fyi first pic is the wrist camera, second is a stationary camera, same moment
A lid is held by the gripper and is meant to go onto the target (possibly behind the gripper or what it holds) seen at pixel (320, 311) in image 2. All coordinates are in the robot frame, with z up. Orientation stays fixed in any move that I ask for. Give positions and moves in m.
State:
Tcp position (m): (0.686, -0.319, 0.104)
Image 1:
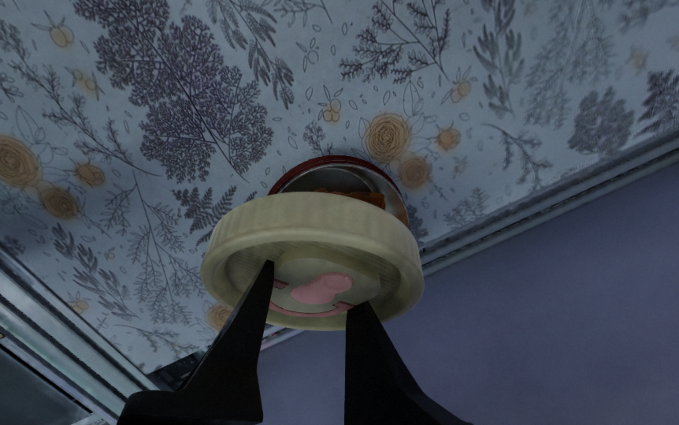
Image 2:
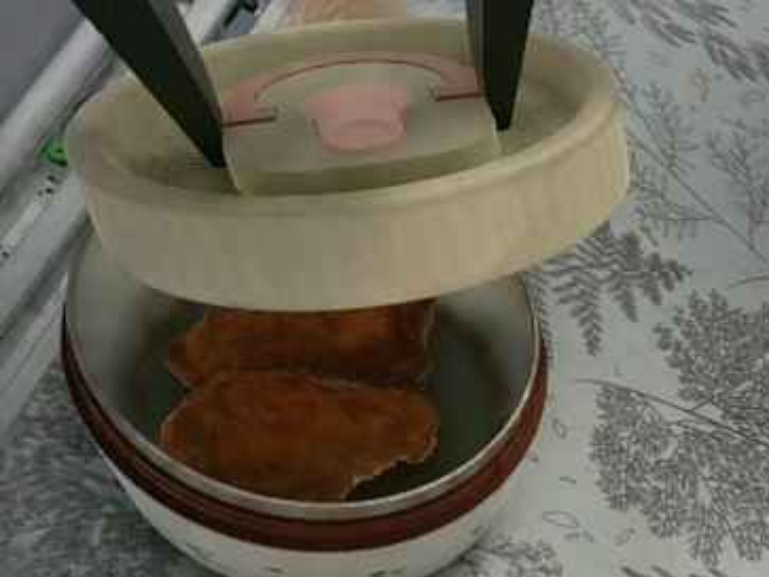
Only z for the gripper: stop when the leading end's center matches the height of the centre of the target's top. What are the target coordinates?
(0.686, -0.319, 0.071)
